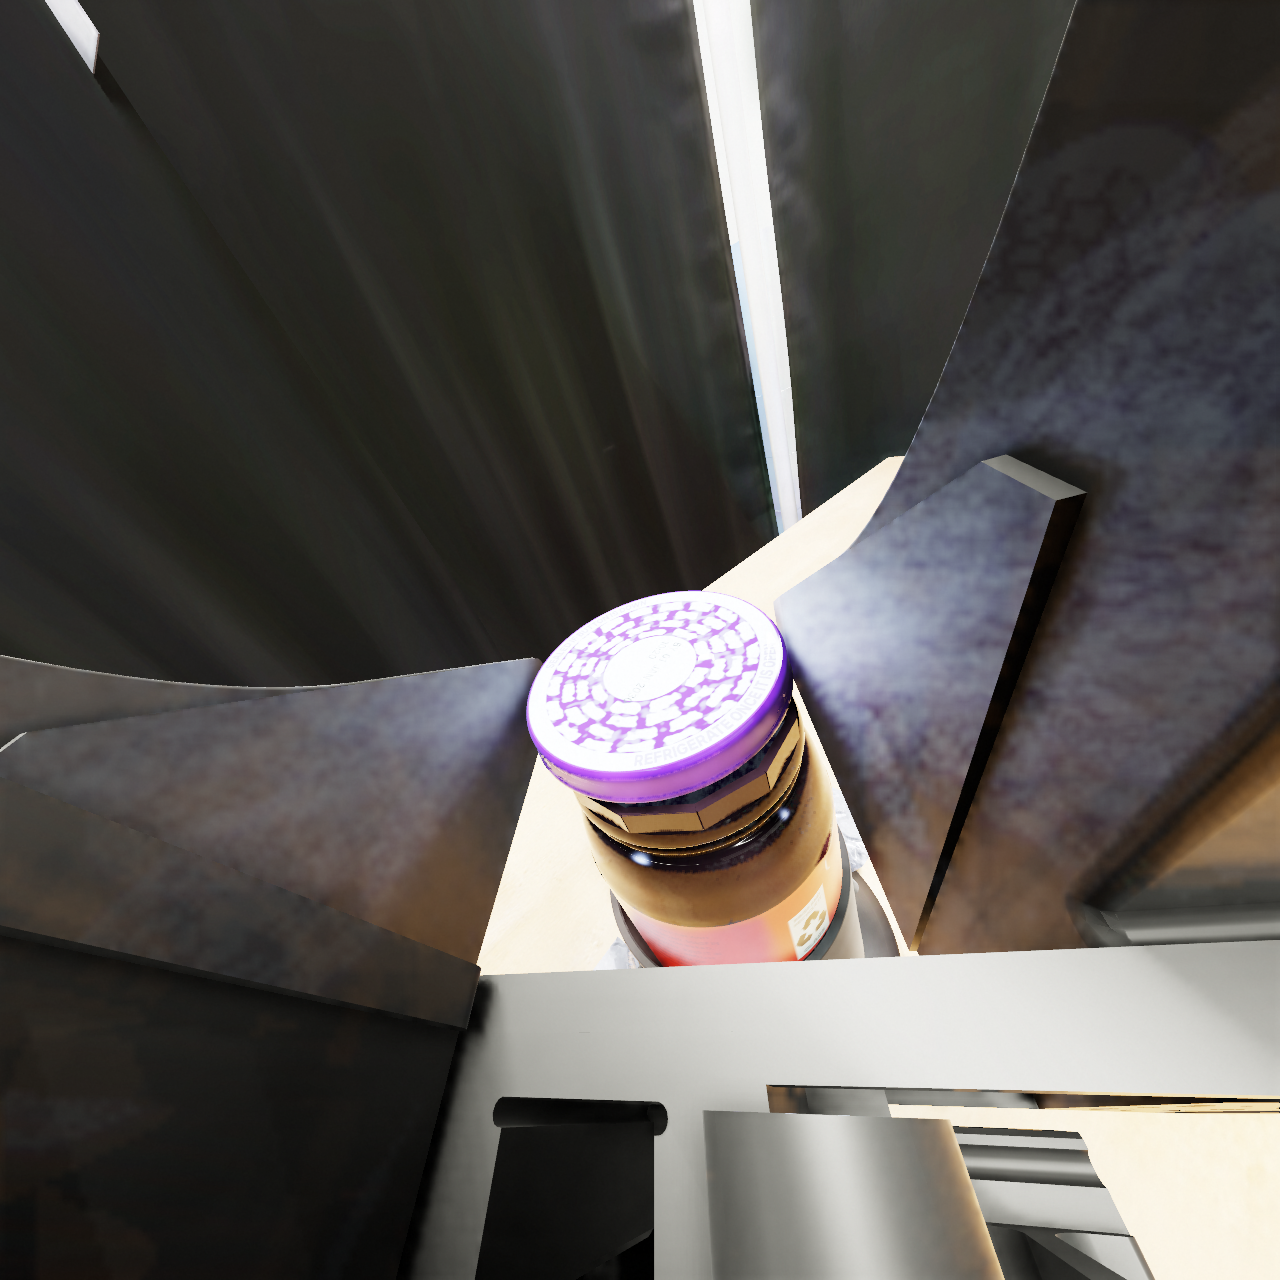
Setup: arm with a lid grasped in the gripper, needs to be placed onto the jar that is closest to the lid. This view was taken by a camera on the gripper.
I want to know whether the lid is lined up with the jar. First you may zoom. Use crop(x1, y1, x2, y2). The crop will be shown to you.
crop(490, 470, 950, 930)
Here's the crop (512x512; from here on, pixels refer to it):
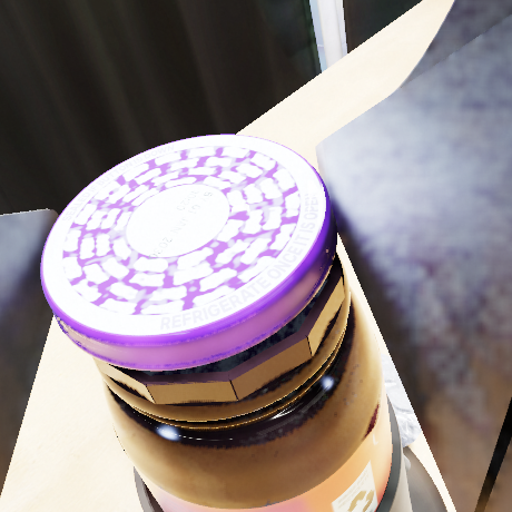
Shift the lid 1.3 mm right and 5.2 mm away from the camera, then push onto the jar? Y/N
No. That move goes the wrong way. Swing the lid's back end 3 degrees away from the camera, pivoting on its lower end. Shift the lid 1.3 mm right and 5.2 mm towards the camera. Then push it straight on.
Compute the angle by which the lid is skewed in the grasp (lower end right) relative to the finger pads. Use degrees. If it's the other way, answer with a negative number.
-1
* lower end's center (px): (185, 240)
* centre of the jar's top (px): (200, 265)
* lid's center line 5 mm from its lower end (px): (179, 224)
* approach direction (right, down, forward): [0.30, 0.80, 0.52]
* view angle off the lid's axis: 49 degrees
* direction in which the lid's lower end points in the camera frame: [0.30, 0.77, 0.56]
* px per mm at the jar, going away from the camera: 3.0
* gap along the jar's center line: 4.0 mm
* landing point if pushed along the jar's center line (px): (190, 253)
